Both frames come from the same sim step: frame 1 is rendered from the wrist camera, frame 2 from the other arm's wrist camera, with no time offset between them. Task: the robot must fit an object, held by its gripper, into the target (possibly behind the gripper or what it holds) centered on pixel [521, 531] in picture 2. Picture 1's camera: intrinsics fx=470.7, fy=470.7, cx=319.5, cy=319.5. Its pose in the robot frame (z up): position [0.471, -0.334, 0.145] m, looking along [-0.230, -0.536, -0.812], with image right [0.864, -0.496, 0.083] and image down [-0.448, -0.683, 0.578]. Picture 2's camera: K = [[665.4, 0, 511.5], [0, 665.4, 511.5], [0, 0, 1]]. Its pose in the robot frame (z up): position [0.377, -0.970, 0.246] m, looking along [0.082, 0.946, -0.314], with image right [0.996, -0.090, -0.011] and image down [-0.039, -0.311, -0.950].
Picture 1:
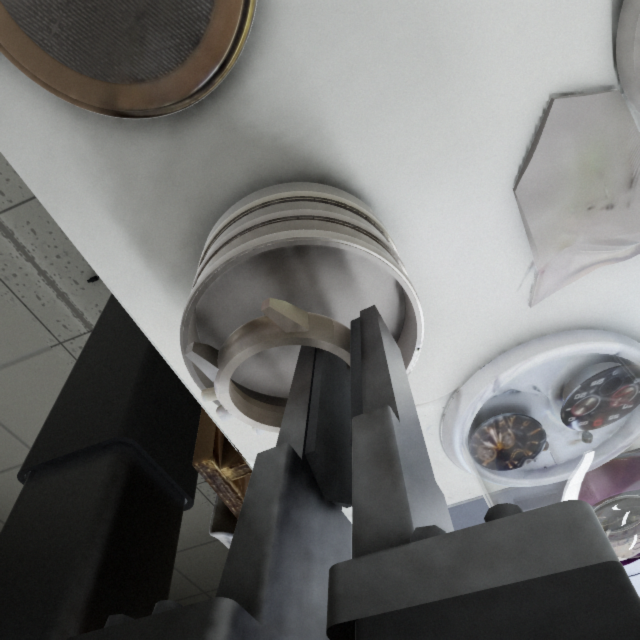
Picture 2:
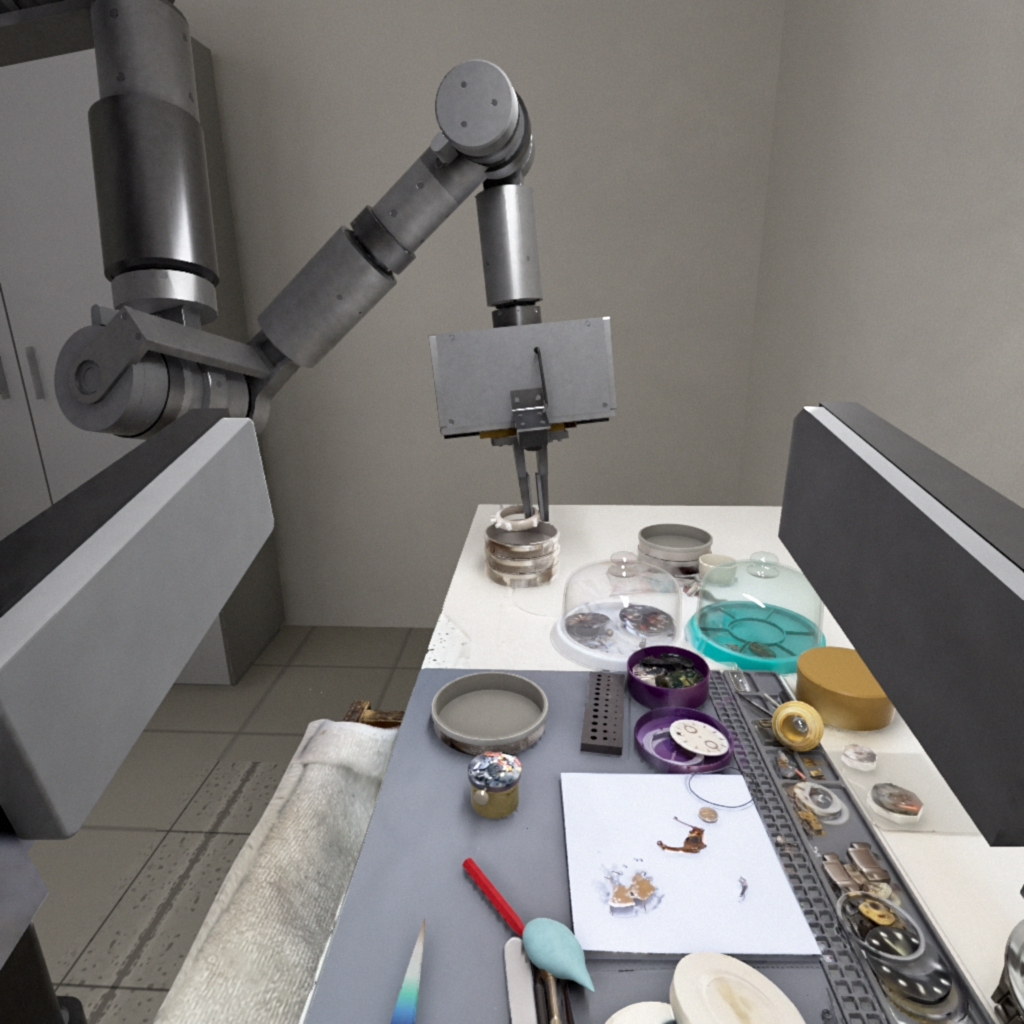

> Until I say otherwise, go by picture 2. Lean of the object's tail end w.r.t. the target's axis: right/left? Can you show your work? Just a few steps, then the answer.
Leading end at (518, 522)
10 mm back along its center line: (517, 512)
If it were straight, that would be at (518, 511)
The difference has a component of 0.8 px left
At about 1.12 px/mm, that's 0.8 / 1.12 = 0.7 mm
Its tail end leans asin(0.7 / 10) = 4° that way, so its leading end points right
=> Left
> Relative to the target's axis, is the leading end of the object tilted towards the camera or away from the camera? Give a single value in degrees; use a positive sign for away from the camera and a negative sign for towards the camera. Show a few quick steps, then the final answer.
If it were straight, the object would be seen about 71° from end-on
It's seen about 66° from end-on
Its tail end leans 71 - 66 = 5° towards the camera, so its leading end points away from the camera
=> 5
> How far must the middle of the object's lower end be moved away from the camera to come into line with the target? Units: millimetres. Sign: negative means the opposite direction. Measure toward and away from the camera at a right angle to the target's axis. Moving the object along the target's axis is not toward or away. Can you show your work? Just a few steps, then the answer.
Picture 2: leading end at (518, 522), target at (521, 531)
Picture 1: leading end at (292, 364), target at (304, 347)
Let g be the gap along the axis, d the offset away from picture 2's camera, and s the offset to the right in picture 2
s ≈ -2.9 mm
In picture 2 it looks 8.2 mm out along the axis: 0.94 g + 0.34 d = 8.2
In picture 1 it looks 4.1 mm out along the axis: 0.63 g - 0.73 d - 0.28 s = 4.1
Solving: g = 7.9 mm, d = 2.3 mm
=> -2.3
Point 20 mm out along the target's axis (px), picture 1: (309, 398)
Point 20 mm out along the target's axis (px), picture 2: (521, 510)
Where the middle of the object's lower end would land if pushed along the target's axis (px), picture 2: (518, 530)
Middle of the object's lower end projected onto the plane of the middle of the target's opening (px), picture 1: (291, 346)
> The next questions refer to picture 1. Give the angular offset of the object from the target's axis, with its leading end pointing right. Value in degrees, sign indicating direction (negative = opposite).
2
